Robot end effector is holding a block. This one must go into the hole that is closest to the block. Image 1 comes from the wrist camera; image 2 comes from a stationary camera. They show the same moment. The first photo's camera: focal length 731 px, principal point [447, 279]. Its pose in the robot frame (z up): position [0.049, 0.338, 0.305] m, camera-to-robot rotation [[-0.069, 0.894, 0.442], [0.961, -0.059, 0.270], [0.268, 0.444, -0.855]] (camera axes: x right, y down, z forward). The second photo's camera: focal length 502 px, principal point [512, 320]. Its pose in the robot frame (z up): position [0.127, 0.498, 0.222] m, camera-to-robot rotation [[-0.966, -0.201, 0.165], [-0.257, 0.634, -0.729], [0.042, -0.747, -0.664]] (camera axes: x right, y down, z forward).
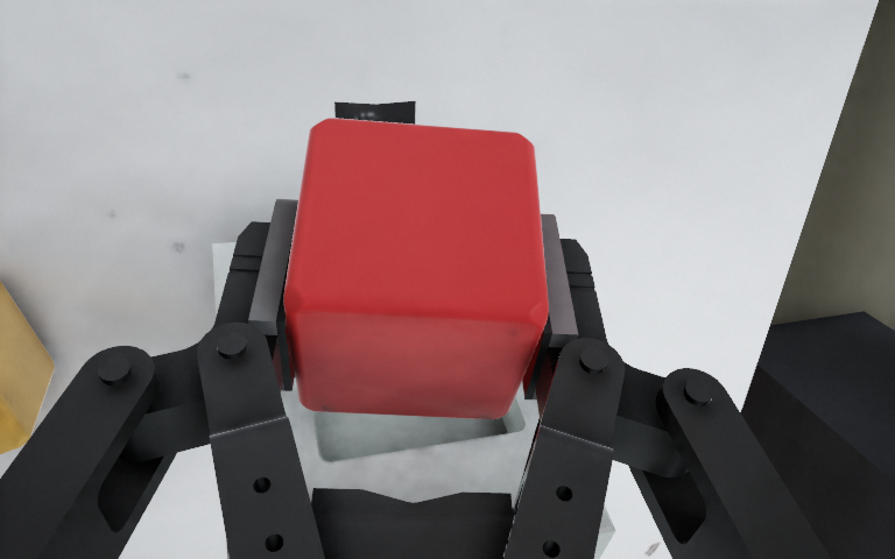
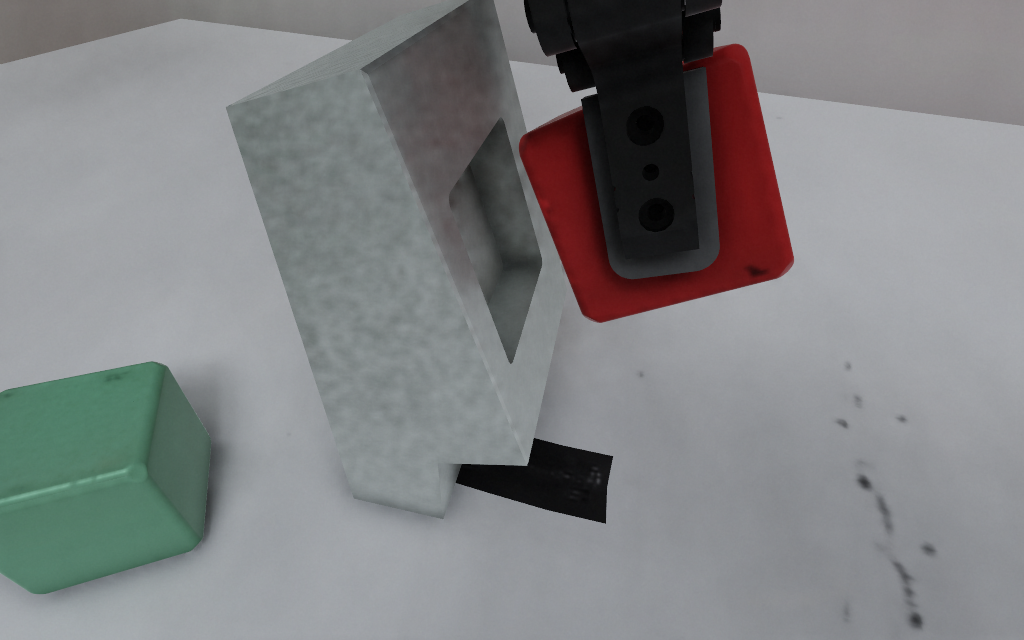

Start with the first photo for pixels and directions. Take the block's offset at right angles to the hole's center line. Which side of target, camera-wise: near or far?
Near.
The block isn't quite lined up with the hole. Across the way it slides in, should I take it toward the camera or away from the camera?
away
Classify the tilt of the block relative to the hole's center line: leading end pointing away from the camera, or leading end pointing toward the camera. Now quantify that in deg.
11° away
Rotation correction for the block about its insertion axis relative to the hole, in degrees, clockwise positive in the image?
-13
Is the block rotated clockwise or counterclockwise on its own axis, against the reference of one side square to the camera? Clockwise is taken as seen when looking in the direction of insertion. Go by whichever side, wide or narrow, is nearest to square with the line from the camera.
Counterclockwise
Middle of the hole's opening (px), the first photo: [405, 363]
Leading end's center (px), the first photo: [407, 329]
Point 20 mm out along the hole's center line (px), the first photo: [411, 313]
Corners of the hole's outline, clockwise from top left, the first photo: [296, 303], [472, 285], [528, 430], [320, 463]
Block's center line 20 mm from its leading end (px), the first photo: [413, 284]
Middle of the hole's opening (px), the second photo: [506, 237]
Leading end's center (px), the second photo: [567, 214]
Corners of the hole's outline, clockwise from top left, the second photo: [502, 114], [543, 262], [511, 368], [446, 197]
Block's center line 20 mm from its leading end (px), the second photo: [640, 188]
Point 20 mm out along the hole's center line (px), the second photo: [575, 228]
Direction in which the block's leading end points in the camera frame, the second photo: [-0.88, 0.24, 0.40]
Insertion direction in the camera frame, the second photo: [-0.94, 0.07, 0.34]
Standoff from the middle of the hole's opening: 19 mm
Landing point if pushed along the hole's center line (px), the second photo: [504, 223]
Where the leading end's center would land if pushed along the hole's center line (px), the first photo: [402, 375]
